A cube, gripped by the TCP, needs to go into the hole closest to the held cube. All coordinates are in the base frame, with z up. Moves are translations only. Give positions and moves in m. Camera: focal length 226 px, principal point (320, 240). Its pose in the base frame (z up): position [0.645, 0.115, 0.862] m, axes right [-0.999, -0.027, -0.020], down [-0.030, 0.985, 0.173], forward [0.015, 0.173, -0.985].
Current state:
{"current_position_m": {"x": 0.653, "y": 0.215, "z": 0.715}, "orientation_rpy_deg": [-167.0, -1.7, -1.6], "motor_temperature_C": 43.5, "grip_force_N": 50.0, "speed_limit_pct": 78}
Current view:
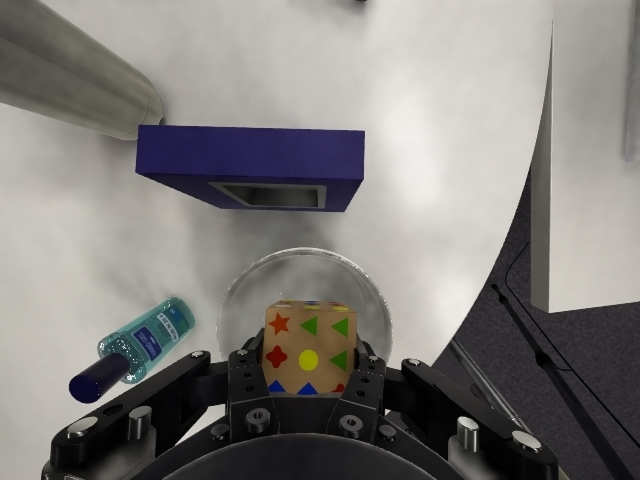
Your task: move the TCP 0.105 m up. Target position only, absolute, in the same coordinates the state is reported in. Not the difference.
{"x": 0.653, "y": 0.215, "z": 0.820}
